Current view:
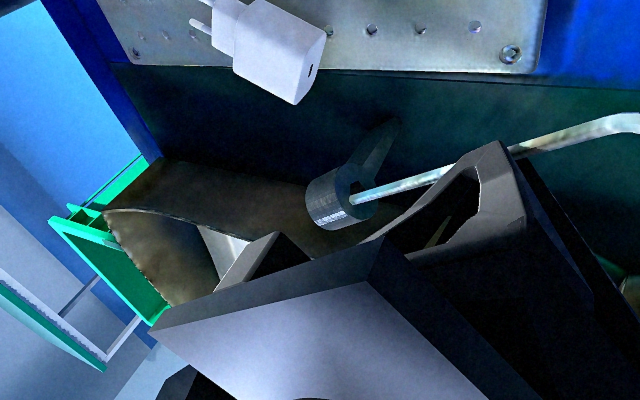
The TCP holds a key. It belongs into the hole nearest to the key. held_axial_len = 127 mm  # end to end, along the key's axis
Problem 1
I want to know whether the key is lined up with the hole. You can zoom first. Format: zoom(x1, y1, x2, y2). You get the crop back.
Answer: zoom(310, 150, 410, 250)
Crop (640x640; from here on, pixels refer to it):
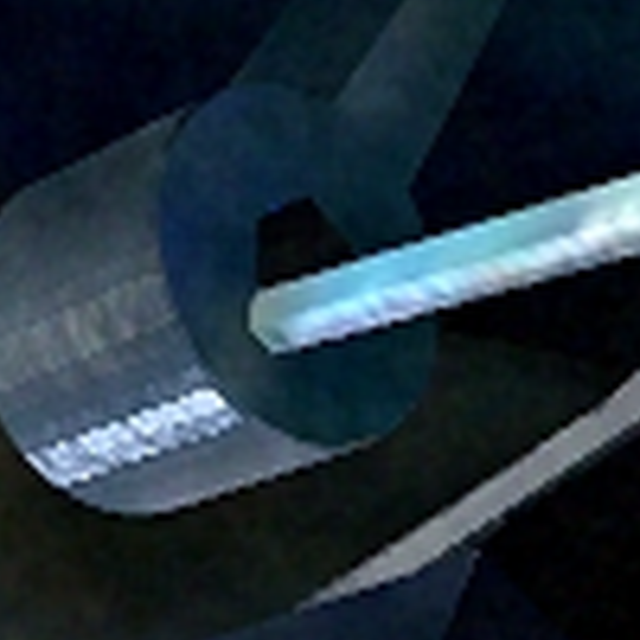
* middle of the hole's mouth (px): (304, 262)
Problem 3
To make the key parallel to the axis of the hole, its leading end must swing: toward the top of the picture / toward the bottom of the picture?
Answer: down
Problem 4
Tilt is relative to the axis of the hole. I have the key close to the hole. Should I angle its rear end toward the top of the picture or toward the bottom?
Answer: Top
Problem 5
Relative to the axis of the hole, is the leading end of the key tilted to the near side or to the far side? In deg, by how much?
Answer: far side, 7 degrees
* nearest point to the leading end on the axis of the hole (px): (314, 258)
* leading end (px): (276, 319)
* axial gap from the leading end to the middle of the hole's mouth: 1 mm
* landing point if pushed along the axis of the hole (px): (266, 323)
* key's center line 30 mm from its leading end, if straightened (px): (563, 207)
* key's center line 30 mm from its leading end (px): (538, 243)
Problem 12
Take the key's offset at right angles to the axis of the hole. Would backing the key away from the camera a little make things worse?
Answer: No
